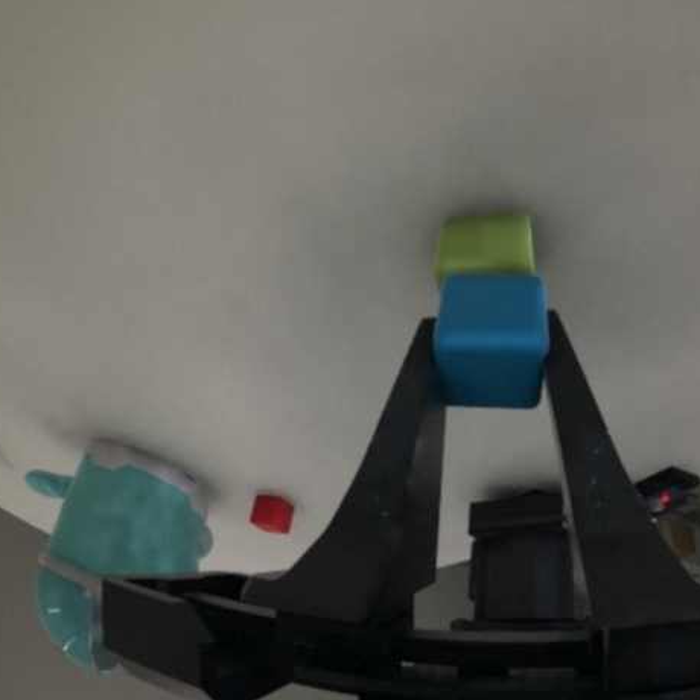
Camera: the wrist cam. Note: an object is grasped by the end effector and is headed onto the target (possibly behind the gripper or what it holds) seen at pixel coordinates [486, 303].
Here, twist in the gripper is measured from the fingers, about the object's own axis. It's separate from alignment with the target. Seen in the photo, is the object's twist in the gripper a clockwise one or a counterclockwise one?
It's a clockwise twist.
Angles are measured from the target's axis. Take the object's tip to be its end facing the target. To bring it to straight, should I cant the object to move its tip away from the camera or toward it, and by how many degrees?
Tip toward the camera, 5°
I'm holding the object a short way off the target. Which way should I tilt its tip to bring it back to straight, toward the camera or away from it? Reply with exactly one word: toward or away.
toward
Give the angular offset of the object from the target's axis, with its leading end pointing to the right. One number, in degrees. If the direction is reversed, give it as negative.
0
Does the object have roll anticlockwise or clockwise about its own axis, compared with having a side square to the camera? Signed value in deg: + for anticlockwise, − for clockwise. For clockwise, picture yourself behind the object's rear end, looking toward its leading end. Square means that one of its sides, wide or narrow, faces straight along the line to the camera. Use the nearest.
1
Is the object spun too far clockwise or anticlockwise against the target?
clockwise
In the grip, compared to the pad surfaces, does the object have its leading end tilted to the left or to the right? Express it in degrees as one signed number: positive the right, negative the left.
0
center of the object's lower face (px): x=493, y=307
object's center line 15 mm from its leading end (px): x=491, y=346
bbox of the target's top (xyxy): [432, 265, 535, 335]
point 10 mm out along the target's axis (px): x=485, y=329
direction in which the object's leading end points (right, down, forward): [0.07, -0.70, 0.71]
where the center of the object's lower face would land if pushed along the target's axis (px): x=493, y=304
